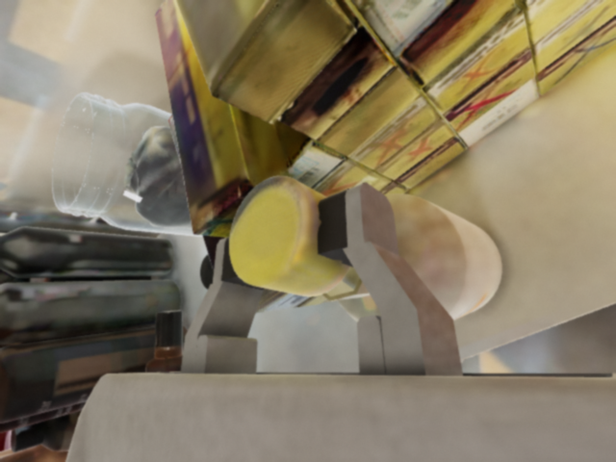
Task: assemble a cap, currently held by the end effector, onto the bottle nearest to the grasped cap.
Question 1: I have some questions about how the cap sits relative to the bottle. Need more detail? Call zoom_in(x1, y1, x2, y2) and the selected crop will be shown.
zoom_in(220, 180, 410, 370)
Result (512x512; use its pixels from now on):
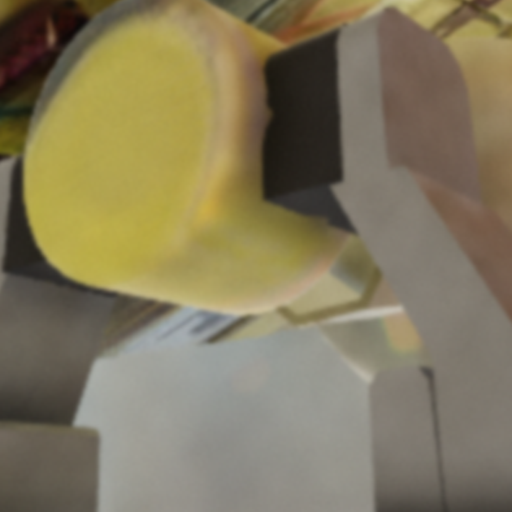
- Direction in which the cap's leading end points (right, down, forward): [0.64, 0.27, 0.72]
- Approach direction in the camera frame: [0.62, 0.10, 0.78]
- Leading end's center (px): x=258, y=183

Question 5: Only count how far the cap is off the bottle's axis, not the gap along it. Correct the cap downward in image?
Yes

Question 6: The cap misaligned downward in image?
No
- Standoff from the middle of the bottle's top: 0.72 cm

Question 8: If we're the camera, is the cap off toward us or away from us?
away from us
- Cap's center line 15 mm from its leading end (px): x=177, y=152
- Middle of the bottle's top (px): x=307, y=219
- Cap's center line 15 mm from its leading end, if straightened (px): x=180, y=175
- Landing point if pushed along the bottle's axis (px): x=291, y=186

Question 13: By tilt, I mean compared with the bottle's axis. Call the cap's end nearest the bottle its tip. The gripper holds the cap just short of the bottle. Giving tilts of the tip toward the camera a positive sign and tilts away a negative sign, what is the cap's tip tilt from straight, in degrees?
+3°

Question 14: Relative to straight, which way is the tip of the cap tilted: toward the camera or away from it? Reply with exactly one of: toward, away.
toward

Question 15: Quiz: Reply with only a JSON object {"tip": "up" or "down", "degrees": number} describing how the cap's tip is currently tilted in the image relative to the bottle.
{"tip": "down", "degrees": 10}
